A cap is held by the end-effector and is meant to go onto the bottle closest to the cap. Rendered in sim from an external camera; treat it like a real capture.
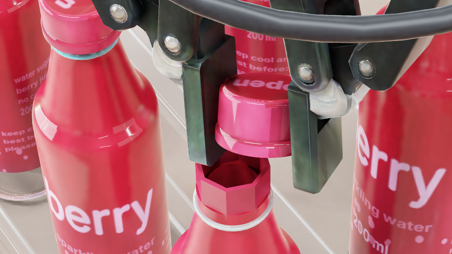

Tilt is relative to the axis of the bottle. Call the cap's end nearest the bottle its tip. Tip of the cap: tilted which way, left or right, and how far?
4° to the left
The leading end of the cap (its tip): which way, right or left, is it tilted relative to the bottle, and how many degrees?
Left, 4°
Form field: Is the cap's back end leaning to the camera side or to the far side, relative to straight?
The back end leans 28° to the far side.
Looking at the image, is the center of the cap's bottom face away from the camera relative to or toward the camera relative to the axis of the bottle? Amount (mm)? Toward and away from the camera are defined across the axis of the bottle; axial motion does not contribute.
Toward, 4.0 mm
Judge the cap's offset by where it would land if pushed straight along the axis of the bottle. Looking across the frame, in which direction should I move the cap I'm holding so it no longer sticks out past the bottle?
To the left.
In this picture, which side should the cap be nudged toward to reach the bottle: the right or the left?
It should be nudged toward the left.
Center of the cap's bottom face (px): [262, 139]
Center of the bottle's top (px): [232, 161]
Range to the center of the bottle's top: 44.2 cm
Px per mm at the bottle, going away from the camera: 2.5
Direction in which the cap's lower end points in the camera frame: [-0.05, 0.93, 0.37]
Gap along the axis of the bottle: 15.7 mm
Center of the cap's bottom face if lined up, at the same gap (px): [231, 129]
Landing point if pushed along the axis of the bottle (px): [263, 171]
